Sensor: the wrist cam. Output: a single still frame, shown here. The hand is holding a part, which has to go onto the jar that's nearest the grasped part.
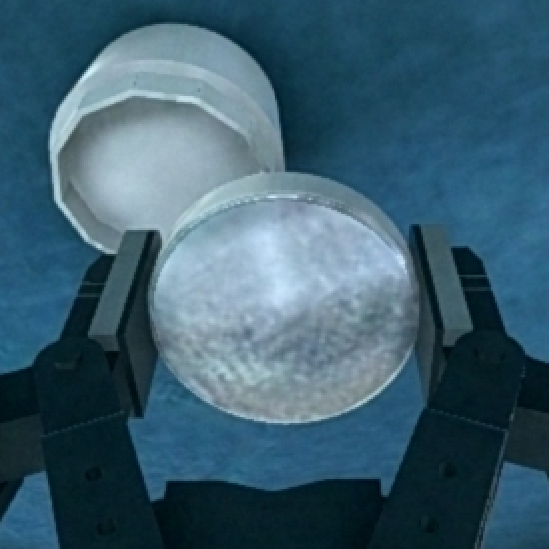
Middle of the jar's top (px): [162, 190]
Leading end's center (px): [285, 291]
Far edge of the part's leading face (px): [264, 391]
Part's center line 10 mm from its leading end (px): [284, 316]
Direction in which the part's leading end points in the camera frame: [0.02, -0.50, 0.87]
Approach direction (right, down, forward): [0.02, -0.67, 0.74]
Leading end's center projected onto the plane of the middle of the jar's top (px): [287, 238]

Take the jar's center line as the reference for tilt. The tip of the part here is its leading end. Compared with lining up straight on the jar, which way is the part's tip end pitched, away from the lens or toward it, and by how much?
Away from the lens, 12°

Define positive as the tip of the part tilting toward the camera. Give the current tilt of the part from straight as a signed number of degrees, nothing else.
-12

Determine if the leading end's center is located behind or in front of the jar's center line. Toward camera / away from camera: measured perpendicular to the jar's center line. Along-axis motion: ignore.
Behind

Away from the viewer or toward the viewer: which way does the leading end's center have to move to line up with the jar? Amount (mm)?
Toward, 8.3 mm

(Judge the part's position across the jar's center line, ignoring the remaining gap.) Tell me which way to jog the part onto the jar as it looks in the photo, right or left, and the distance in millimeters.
Left, 29.8 millimeters

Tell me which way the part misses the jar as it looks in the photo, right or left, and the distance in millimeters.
Right, 29.8 millimeters
